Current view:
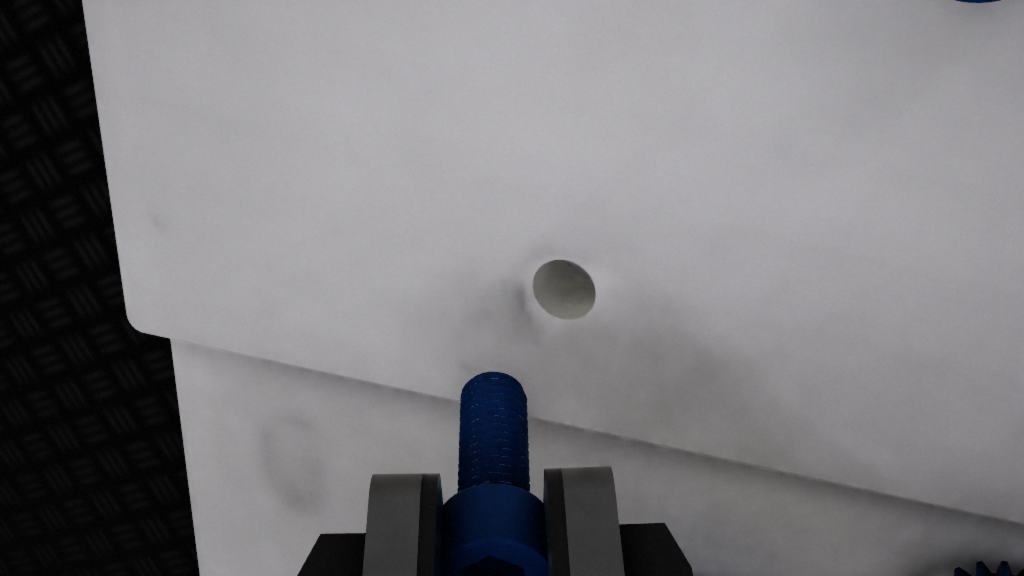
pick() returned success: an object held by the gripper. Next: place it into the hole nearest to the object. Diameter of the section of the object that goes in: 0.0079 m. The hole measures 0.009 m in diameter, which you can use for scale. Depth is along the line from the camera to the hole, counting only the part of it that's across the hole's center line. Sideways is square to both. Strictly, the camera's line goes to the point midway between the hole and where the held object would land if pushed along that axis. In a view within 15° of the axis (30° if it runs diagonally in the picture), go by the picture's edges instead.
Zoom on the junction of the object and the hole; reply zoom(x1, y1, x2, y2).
zoom(310, 146, 740, 576)
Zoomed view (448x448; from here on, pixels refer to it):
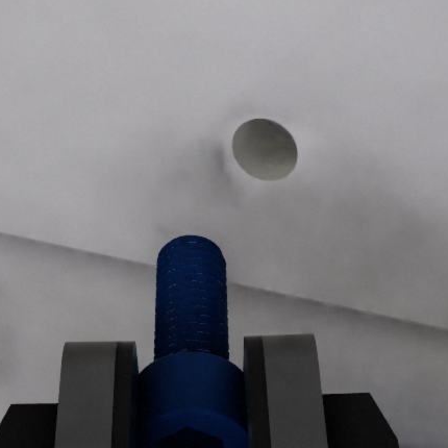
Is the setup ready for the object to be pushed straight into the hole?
No. Tilt the object's tail end 24° left, pivoting on its leading end. Move the object 1.0 mm left and 1.3 mm closer to the camera. Then push it straight in.
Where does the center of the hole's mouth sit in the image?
(264, 150)
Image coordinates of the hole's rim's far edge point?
(247, 173)
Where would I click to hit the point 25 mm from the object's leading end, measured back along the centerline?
(191, 431)
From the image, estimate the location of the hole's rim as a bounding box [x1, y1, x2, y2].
[232, 119, 296, 180]
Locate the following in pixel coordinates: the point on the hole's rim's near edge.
(281, 127)
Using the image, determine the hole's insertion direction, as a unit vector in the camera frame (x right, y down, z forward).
[0.35, -0.41, 0.84]
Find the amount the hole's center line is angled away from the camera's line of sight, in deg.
31°
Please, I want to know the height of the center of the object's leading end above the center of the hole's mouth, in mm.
27.2 mm
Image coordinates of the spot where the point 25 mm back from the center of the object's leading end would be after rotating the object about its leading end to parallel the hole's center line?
(98, 385)
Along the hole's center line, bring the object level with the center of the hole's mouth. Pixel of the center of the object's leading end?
(265, 161)
